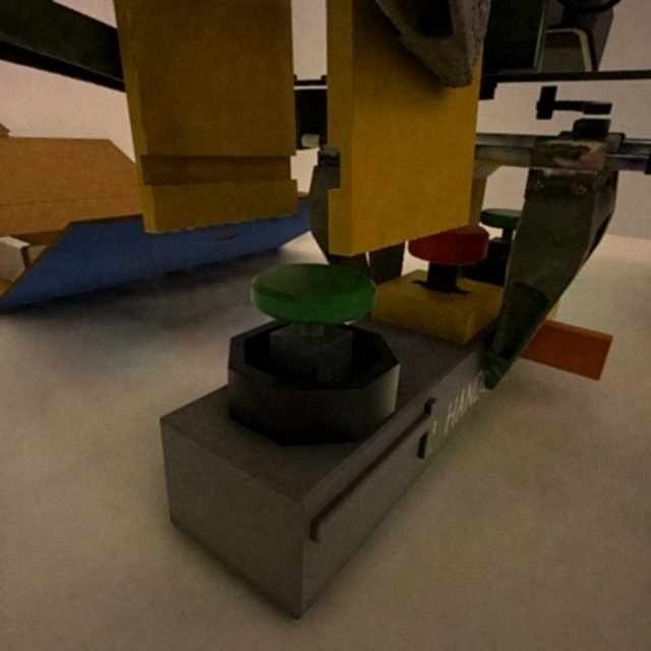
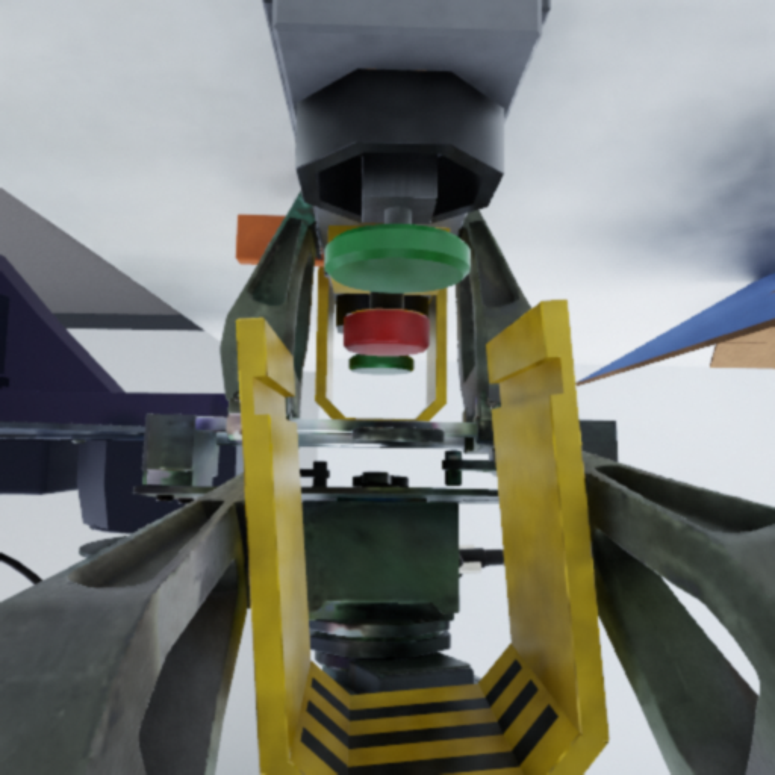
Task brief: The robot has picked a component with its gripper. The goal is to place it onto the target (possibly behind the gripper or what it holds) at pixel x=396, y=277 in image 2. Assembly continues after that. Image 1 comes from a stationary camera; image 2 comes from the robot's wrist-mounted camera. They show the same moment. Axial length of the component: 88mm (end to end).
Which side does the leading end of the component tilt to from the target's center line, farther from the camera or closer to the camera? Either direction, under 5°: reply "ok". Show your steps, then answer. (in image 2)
If it were straight, the component would be seen about 80° from end-on
It's seen about 80° from end-on
Its tail end leans 80 - 80 = 0°
Final answer: ok
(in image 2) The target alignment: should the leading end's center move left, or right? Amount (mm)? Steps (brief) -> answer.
Leading end at (395, 332), target at (396, 277)
Gap along the axis ≈ 13.0 mm
Pushed straight on, it lands at (396, 273)
Its miss has a component of 0.4 px left
Scale that way ≈ 4.58 px/mm
Offset = 0.4 / 4.58 = 0.1 mm
Final answer: Right, 0.1 mm
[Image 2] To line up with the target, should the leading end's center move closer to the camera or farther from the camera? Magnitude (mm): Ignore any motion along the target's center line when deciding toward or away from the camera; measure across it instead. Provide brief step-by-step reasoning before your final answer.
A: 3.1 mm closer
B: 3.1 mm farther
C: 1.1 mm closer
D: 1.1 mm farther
Image 2: leading end at (395, 332), target at (396, 277)
Image 1: leading end at (309, 228), target at (314, 277)
Let g be the gap along the axis, d the offset away from image 2's camera, and s the offset to the right in image 2
s ≈ -0.1 mm
In image 2 it looks 11.7 mm out along the axis: 0.96 g + 0.26 d = 11.7
In image 1 it looks -1.7 mm across the axis (right is positive): 0.57 d - 0.82 s = -1.7
Solving: g = 13.0 mm, d = -3.1 mm
Final answer: B
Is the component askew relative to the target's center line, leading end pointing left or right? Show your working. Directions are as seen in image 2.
Leading end at (395, 332)
50 mm back along its center line: (413, 570)
If it were straight, that would be at (392, 571)
The difference has a component of 20.3 px right
At about 4.83 px/mm, that's 20.3 / 4.83 = 4.2 mm
Its tail end leans asin(4.2 / 50) = 5° that way, so its leading end points left
Final answer: Left
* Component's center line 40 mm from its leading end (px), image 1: (304, 35)
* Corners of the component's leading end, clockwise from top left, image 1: (144, 232), (287, 213), (468, 224), (352, 256)
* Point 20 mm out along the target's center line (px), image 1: (317, 196)
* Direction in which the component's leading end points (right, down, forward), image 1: [0.02, 0.95, 0.32]
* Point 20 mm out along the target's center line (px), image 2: (395, 367)
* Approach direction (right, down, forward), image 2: [0.01, -1.00, 0.10]
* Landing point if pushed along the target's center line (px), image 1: (307, 280)
